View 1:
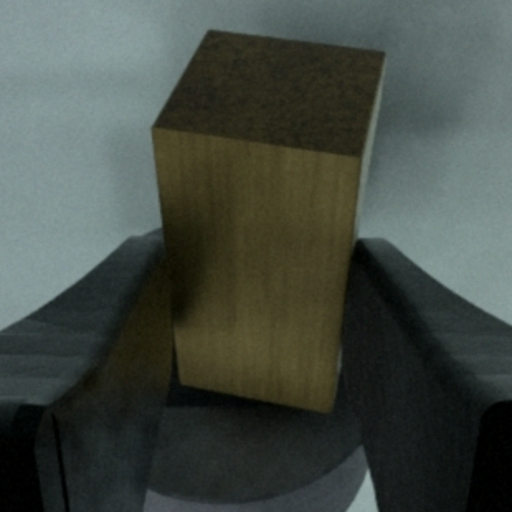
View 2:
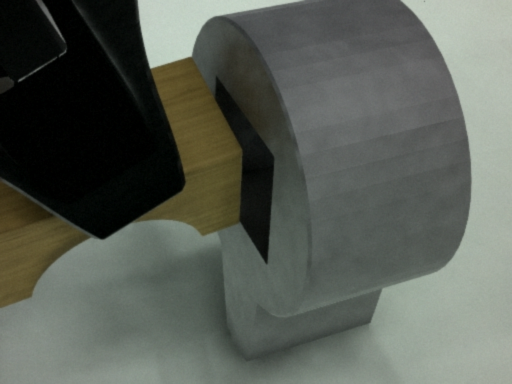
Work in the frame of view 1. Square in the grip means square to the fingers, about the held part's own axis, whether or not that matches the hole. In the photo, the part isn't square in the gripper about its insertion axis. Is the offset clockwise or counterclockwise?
Clockwise

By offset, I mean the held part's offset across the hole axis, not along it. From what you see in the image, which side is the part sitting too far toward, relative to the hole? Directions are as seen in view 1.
The right

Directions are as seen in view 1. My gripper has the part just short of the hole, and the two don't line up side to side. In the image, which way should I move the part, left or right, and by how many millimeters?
Left, 8.5 mm

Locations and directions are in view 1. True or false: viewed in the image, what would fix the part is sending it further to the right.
False

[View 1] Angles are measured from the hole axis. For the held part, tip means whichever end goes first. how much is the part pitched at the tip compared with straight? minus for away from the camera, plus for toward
+6°

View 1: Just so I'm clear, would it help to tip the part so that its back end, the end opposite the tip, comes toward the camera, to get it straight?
Yes

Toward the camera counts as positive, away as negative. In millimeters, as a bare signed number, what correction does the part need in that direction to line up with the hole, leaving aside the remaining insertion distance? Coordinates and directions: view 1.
-2.6

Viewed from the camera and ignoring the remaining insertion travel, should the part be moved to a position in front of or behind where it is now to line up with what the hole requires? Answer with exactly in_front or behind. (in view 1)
behind

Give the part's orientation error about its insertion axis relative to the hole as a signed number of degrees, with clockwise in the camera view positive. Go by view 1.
14°
